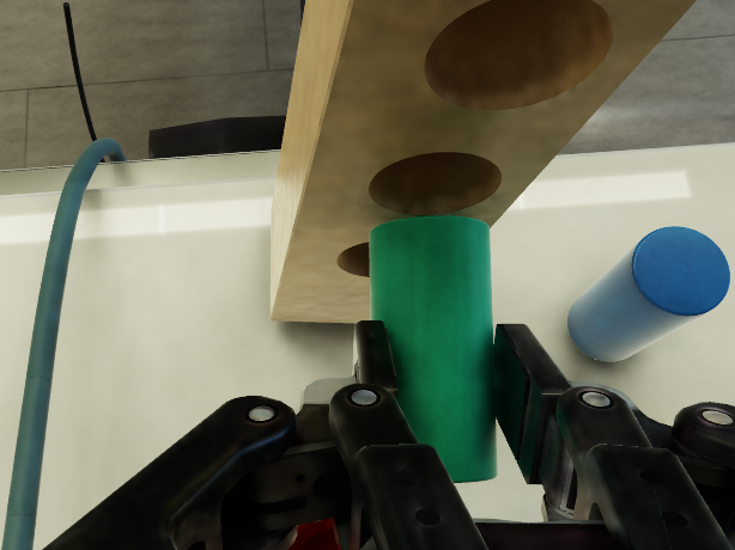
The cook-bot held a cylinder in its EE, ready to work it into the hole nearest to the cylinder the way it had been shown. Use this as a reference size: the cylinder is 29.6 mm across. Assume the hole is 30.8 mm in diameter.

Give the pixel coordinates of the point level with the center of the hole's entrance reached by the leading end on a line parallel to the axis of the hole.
[427, 208]
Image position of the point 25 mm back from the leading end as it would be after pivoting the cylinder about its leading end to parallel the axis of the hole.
[434, 325]
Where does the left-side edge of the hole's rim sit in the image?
[368, 192]
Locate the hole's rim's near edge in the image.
[432, 152]
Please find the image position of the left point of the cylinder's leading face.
[369, 233]
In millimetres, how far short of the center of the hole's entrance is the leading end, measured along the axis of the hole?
5.9 mm
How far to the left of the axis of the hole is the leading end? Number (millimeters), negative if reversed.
2.0
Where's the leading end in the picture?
[428, 230]
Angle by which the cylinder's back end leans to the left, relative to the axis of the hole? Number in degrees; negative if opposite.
2
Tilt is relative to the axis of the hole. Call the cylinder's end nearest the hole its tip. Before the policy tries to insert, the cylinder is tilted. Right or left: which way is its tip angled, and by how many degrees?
Right, 2 degrees
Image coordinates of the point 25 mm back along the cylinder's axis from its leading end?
[430, 329]
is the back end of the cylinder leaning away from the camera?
yes
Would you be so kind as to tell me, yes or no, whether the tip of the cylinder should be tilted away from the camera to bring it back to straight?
Yes
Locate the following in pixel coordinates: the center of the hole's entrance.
[434, 186]
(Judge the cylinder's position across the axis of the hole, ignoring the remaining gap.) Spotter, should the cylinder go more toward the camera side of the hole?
Yes
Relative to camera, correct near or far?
Near
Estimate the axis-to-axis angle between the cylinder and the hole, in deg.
11
